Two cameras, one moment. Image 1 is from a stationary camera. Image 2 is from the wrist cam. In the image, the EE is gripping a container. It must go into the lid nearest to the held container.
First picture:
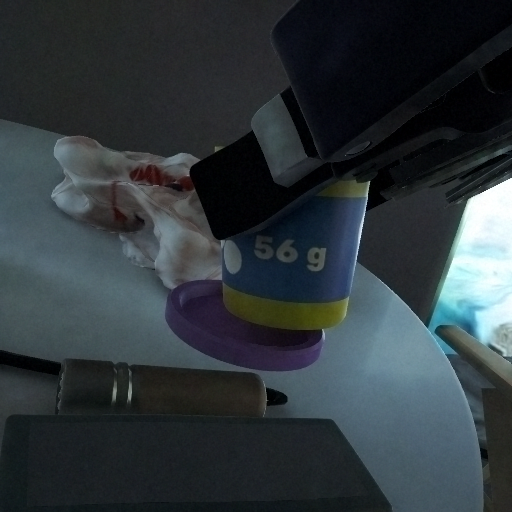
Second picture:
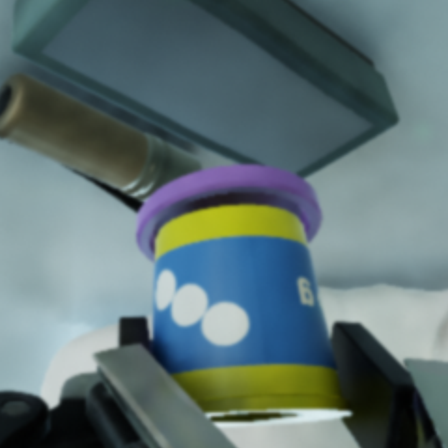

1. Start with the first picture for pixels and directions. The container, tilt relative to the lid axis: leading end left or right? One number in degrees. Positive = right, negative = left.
+9.0
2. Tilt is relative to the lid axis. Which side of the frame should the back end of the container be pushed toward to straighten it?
Right
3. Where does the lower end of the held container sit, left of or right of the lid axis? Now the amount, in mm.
Right, 10 mm
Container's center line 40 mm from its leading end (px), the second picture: (242, 389)
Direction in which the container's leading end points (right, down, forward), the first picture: [-0.10, 0.98, 0.20]
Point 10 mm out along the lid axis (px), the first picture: (256, 282)
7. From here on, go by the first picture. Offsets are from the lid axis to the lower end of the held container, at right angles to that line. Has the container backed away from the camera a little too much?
No
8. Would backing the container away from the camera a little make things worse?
No
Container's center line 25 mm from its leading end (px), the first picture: (292, 229)
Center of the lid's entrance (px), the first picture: (248, 311)
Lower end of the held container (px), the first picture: (283, 310)
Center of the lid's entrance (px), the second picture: (228, 236)
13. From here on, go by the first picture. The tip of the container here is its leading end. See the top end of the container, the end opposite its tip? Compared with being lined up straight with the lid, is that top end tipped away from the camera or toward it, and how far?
Away from the camera, 4.4 degrees.
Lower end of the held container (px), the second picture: (227, 231)
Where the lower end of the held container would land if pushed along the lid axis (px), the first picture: (279, 324)
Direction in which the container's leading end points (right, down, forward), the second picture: [-0.03, -0.93, 0.36]
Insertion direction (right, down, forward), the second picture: [-0.03, -0.86, 0.52]
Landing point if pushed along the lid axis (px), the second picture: (225, 216)
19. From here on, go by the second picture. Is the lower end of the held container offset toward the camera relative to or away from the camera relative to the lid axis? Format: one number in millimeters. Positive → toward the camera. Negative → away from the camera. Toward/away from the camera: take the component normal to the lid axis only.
+11
